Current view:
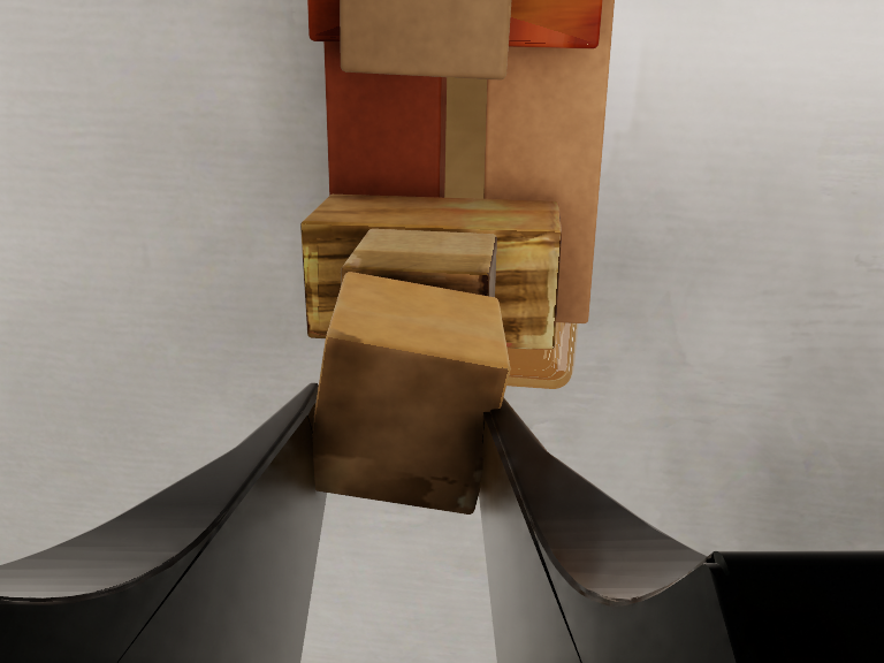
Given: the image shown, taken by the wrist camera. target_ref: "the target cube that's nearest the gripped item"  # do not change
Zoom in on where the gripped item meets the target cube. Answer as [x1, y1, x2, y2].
[240, 150, 520, 430]
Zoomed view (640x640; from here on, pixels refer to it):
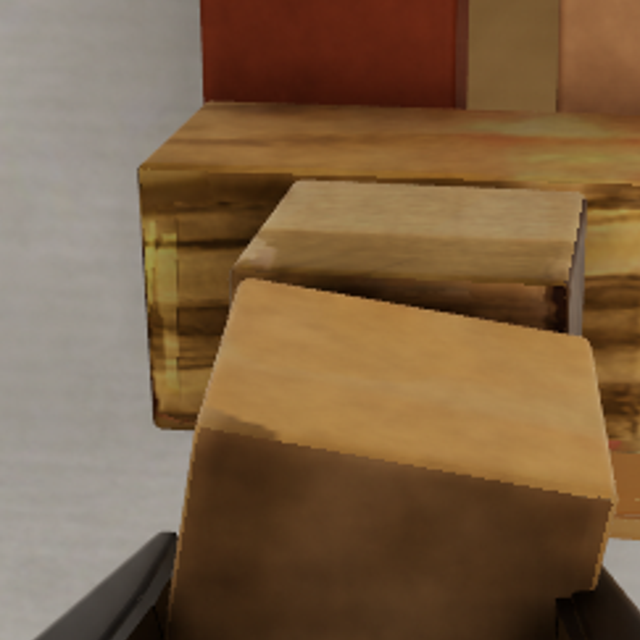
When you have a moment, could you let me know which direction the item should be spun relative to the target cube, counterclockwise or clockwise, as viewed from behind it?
Counterclockwise
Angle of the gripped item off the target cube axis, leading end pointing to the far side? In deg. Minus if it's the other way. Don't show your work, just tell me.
0
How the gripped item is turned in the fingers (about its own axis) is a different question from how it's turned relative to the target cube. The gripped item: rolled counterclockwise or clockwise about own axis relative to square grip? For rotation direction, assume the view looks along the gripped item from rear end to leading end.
Clockwise
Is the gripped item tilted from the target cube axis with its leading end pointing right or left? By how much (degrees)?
Left, 7 deg
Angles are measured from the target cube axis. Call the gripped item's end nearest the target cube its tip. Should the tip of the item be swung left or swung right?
It should be swung right.
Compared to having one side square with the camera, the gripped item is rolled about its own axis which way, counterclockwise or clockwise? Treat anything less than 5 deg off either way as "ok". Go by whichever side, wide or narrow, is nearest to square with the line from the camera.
Clockwise
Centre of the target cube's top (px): (396, 435)
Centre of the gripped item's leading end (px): (387, 461)
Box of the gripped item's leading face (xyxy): [193, 272, 593, 634]
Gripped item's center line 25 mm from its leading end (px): (375, 613)
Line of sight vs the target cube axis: 24 deg
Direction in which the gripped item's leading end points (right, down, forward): [0.00, -0.42, 0.91]
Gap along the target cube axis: 5 mm
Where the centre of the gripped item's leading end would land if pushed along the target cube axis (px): (395, 439)
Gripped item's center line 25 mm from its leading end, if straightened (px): (336, 601)
